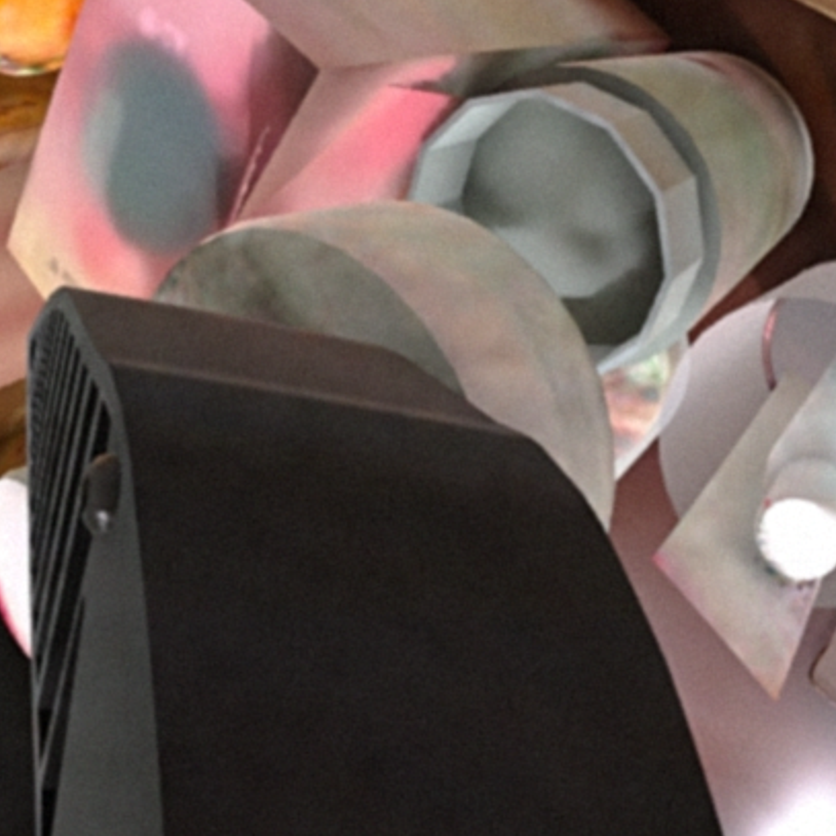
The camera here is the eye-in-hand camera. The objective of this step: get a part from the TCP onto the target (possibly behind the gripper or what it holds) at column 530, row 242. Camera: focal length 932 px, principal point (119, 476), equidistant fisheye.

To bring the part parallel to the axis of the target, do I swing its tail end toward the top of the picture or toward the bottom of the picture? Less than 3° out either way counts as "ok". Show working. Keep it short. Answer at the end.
Leading end at (401, 440)
50 mm back along its center line: (75, 564)
If it were straight, that would be at (104, 629)
The difference has a component of 71.2 px toward the top of the picture
At about 10.3 px/mm, that's 71.2 / 10.3 = 6.9 mm
Its tail end leans asin(6.9 / 50) = 8° that way, so its leading end points toward the bottom of the picture
Answer: down
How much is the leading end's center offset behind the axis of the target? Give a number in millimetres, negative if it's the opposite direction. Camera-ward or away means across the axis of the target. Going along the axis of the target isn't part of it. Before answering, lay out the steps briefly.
Leading end at (401, 440), target at (530, 242)
Gap along the axis ≈ 60.6 mm
Pushed straight on, it lands at (585, 316)
Its miss has a component of 11.5 px toward the viewer
Scale that way ≈ 4.77 px/mm
Offset = 11.5 / 4.77 = 2.4 mm
Answer: -2.4
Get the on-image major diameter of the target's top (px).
304 px
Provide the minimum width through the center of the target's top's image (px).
255 px
